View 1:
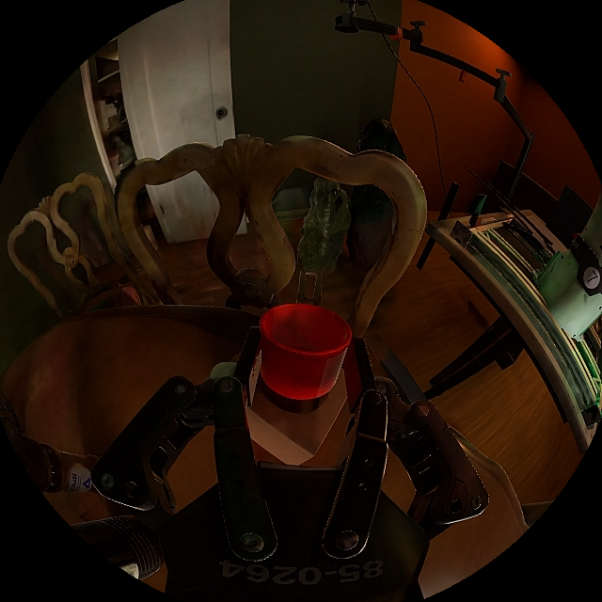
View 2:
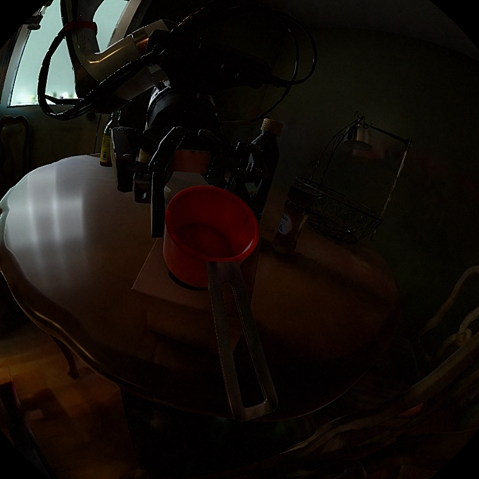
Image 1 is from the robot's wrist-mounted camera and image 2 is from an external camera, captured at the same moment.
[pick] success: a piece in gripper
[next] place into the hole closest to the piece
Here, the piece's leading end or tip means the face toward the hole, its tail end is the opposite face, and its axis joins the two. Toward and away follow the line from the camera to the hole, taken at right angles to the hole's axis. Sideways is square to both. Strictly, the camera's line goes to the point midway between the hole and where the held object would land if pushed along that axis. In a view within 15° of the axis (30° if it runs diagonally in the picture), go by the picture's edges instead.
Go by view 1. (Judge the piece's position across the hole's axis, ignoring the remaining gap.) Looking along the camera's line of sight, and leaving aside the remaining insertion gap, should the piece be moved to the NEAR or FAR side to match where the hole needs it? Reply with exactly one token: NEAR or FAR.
NEAR
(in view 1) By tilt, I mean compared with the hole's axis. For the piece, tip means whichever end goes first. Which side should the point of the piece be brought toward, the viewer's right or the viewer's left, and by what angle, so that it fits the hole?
The viewer's left, 15.8°
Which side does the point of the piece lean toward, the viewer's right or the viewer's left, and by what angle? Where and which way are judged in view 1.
The viewer's right, 15.8°
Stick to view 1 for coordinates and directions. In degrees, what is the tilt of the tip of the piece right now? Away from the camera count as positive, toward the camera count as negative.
-3.2°
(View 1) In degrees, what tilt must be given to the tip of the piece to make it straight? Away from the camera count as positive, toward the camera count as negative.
+3.2°
